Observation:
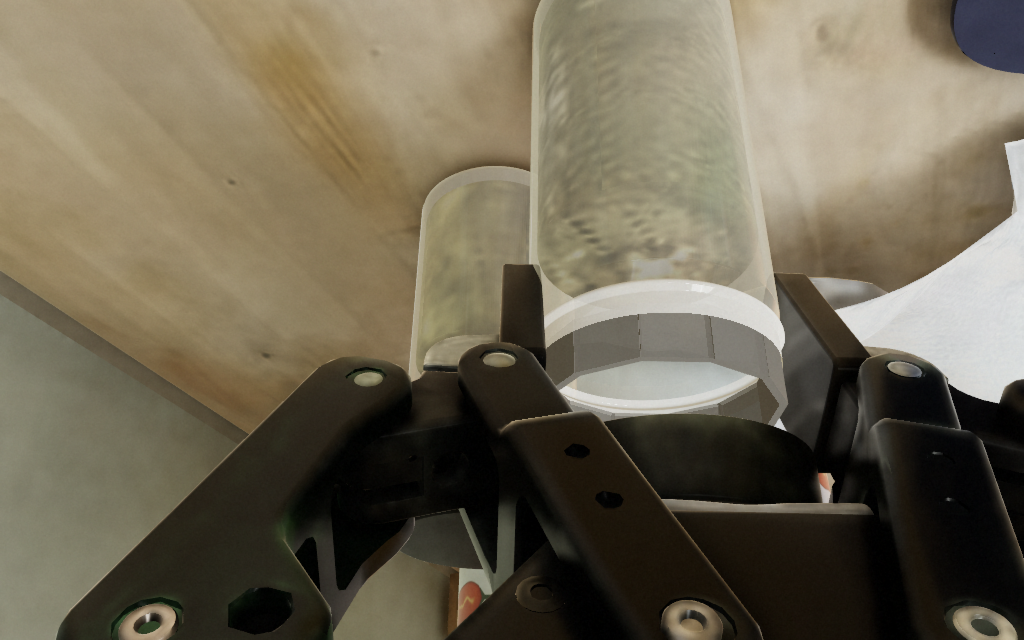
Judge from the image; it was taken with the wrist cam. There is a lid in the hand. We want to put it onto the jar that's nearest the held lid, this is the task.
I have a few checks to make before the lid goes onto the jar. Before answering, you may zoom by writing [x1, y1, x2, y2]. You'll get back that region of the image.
[450, 140, 950, 640]
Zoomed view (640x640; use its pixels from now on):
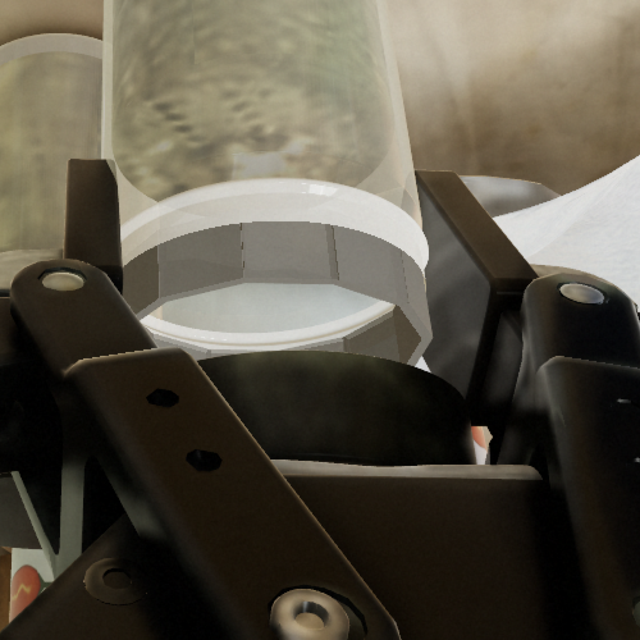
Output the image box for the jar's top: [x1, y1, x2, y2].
[109, 278, 428, 414]
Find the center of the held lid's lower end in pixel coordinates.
[274, 427]
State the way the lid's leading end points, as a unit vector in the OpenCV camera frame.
[0.02, -0.86, 0.51]
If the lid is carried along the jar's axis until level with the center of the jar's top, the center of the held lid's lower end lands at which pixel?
[268, 359]
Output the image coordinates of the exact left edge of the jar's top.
[108, 365]
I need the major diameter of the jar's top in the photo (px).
319
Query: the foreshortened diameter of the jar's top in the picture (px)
135
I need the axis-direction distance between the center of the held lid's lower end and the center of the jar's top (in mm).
10.0
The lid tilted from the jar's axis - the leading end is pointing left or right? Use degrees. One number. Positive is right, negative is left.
1
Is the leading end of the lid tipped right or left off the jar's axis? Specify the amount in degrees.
1° right
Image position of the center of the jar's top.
[265, 354]
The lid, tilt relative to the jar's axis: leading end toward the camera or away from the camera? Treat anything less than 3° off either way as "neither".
neither
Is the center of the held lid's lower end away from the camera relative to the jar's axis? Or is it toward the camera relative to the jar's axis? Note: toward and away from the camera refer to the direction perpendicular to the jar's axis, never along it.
Away
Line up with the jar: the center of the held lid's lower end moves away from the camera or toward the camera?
Toward
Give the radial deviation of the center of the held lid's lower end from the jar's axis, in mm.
1.9
